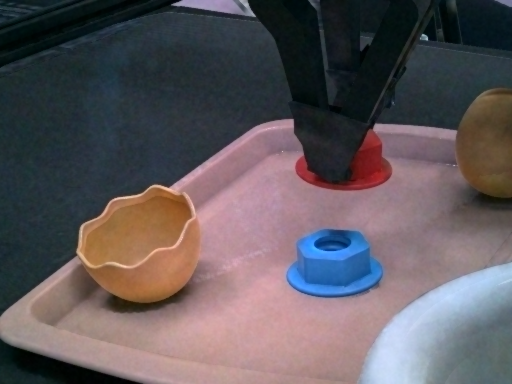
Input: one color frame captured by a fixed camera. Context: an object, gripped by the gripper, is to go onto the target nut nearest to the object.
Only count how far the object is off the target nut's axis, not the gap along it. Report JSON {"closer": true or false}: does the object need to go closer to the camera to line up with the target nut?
{"closer": true}
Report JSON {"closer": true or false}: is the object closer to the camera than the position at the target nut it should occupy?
{"closer": false}
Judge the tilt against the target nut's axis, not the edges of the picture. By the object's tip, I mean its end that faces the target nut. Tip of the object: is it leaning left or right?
Left.
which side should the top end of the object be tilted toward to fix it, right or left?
left
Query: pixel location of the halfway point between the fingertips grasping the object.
[341, 164]
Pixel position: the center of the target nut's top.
[332, 242]
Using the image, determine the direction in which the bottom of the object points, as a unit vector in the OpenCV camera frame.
[-0.01, 0.91, 0.42]
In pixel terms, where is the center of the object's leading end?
[343, 171]
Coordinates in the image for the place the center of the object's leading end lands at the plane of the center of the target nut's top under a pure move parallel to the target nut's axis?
[346, 227]
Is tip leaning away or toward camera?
away
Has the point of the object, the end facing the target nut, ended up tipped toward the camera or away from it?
Away from it
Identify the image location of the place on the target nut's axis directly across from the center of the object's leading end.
[328, 185]
